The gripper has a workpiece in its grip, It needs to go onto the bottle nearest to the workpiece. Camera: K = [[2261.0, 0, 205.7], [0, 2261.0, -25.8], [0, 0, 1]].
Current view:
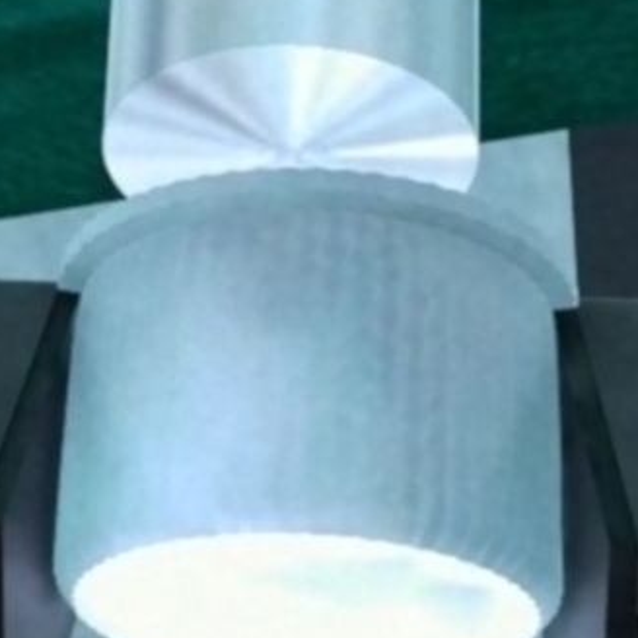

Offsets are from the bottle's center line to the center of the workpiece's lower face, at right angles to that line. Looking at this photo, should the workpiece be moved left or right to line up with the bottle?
It should be moved left.

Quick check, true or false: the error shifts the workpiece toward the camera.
False

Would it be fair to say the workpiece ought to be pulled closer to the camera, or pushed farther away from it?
pulled

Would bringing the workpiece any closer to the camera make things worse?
No

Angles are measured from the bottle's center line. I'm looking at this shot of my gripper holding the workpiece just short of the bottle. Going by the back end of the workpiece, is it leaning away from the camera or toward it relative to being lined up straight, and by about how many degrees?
Away from the camera, 4.0°

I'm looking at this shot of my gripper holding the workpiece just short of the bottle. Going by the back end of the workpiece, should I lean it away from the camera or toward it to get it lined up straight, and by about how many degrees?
Toward the camera, 4.0°

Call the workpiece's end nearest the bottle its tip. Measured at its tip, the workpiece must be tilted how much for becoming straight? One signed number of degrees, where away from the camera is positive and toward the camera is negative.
+4.0°
